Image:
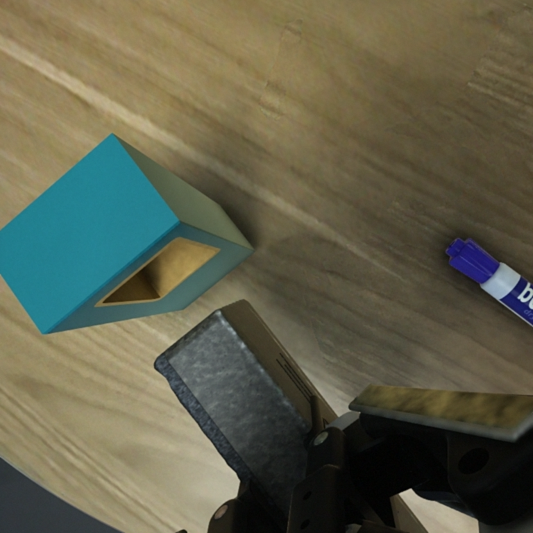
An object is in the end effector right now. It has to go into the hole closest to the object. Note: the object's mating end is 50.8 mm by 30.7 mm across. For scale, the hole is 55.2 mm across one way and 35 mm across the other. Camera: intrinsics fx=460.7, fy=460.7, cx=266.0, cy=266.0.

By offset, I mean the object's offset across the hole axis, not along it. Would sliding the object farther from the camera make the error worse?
No

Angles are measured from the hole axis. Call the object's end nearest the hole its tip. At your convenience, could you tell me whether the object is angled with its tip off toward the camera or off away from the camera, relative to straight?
Toward

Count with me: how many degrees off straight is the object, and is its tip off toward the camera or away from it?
2 degrees, toward the camera.
